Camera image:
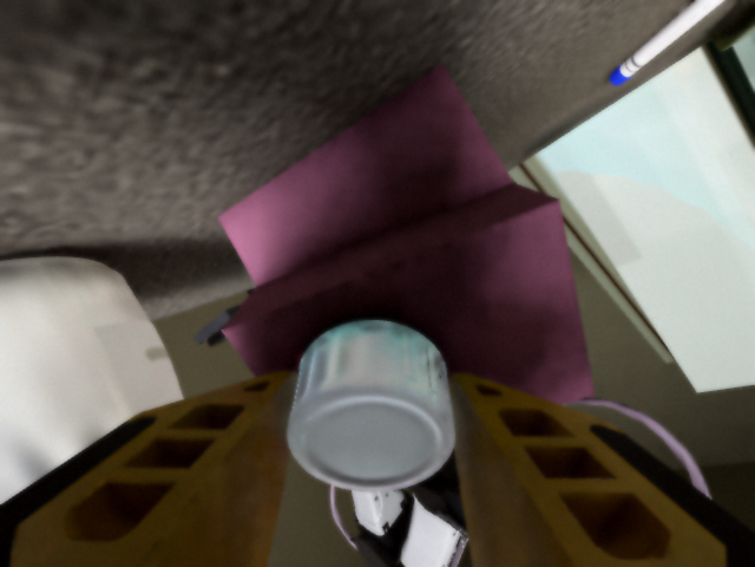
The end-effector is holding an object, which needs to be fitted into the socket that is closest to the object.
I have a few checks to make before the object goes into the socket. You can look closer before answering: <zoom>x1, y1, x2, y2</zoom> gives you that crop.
<zoom>280, 230, 540, 490</zoom>
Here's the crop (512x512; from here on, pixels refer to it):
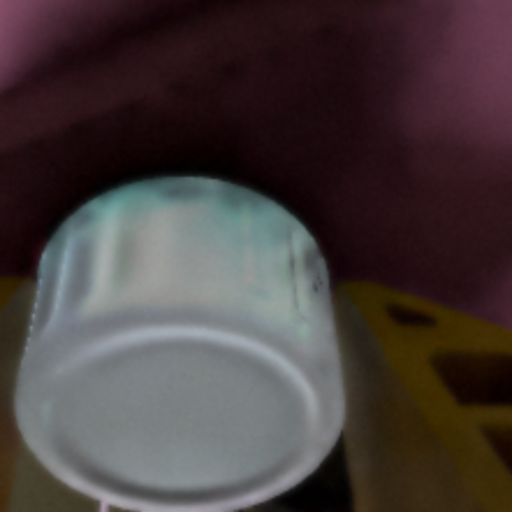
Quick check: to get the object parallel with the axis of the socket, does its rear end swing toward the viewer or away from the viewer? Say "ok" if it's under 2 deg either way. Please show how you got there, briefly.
If it were straight, the object would be seen about 41° from end-on
It's seen about 45° from end-on
Its rear end leans 45 - 41 = 4° away from the viewer, so its leading end points toward the viewer
Answer: toward
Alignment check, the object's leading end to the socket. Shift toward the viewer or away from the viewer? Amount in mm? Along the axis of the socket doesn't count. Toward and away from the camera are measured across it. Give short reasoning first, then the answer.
Leading end at x=183, y=293, socket at x=179, y=296
Gap along the axis ≈ 3.0 mm
Pushed straight in, it lands at x=183, y=281
Its miss has a component of 15.9 px toward the viewer
Scale that way ≈ 4.79 px/mm
Offset = 15.9 / 4.79 = 3.3 mm
Answer: 3.3 mm away
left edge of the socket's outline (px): x=28, y=292
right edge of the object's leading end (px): x=326, y=297
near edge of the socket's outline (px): x=183, y=165
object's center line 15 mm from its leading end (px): x=180, y=373
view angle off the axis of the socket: 41 deg
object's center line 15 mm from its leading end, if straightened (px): x=180, y=368
